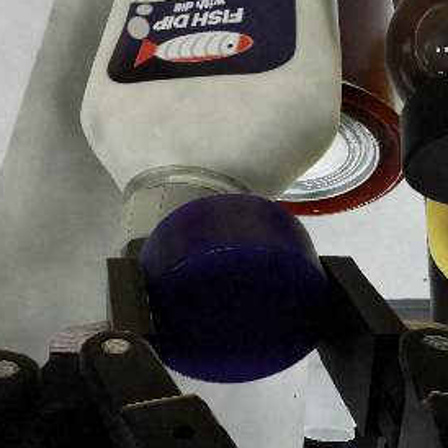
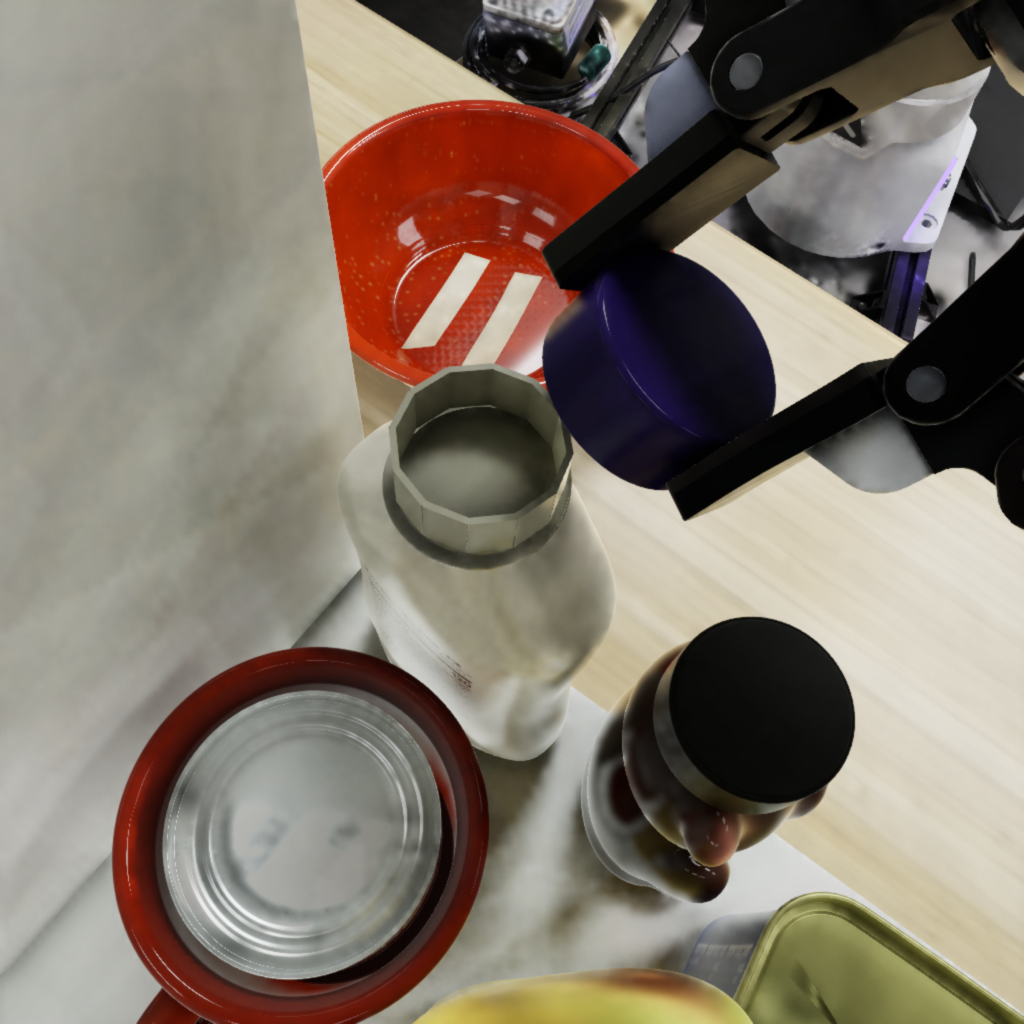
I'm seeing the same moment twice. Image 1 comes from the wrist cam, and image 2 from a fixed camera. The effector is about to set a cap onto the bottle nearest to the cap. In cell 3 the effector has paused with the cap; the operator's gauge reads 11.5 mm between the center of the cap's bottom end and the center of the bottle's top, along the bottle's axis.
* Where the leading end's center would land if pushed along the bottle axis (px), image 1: (228, 222)
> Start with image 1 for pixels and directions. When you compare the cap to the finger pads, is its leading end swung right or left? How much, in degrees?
0 deg
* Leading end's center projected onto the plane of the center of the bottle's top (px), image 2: (622, 422)
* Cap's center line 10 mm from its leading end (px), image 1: (230, 296)
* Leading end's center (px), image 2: (633, 391)
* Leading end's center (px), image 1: (223, 266)
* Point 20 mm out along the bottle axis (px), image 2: (484, 384)
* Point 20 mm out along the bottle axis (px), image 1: (170, 335)
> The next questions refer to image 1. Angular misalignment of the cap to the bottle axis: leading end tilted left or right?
Left
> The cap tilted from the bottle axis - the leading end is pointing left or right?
Left
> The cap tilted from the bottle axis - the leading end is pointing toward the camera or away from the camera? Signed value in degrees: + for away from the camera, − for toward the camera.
+24
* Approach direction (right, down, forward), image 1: [0.19, -0.85, 0.49]
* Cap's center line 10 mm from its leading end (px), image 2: (666, 364)
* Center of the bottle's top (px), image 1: (180, 265)
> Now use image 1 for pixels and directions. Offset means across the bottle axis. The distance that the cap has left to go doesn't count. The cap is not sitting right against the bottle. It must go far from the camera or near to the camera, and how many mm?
Far from the camera, by 26.7 mm.
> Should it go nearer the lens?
No
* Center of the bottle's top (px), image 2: (481, 440)
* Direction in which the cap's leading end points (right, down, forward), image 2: [-0.51, 0.38, 0.77]
